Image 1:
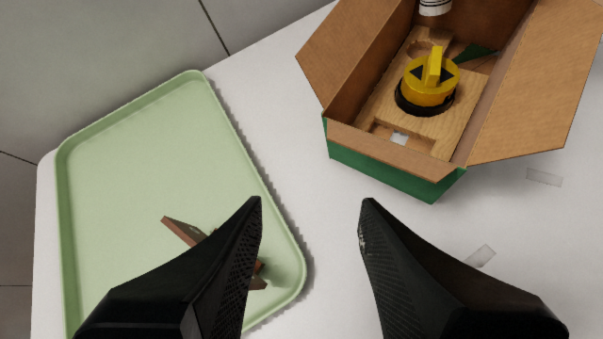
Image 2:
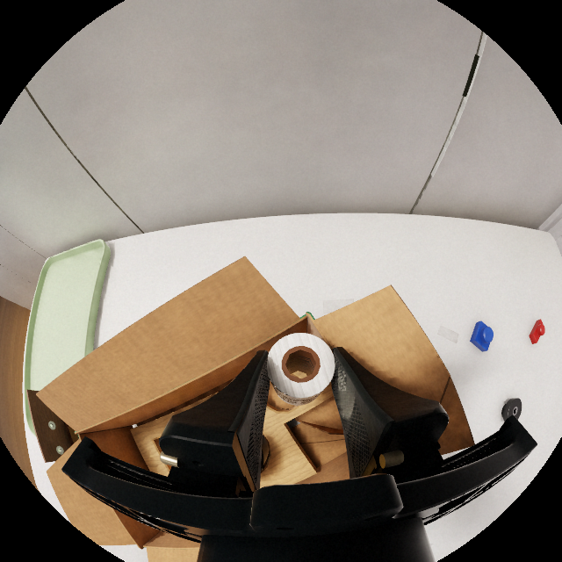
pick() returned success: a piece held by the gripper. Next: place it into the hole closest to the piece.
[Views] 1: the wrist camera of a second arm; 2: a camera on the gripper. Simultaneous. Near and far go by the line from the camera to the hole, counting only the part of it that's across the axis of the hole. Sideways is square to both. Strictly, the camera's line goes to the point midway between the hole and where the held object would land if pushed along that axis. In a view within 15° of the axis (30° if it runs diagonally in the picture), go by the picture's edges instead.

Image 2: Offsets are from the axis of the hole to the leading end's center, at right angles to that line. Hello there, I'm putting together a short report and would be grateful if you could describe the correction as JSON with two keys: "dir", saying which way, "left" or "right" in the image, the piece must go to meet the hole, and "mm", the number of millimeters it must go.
{"dir": "left", "mm": 15}

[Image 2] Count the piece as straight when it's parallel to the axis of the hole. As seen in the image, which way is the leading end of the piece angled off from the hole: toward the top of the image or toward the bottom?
bottom

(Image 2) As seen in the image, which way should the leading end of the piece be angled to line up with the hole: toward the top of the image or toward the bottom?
top

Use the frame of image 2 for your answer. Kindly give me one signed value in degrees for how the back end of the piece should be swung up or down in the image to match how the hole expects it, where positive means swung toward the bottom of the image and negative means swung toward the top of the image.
+15°

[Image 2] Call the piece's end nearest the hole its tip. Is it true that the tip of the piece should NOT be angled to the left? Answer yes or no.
yes

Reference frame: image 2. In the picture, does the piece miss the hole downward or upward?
It misses upward in the picture.
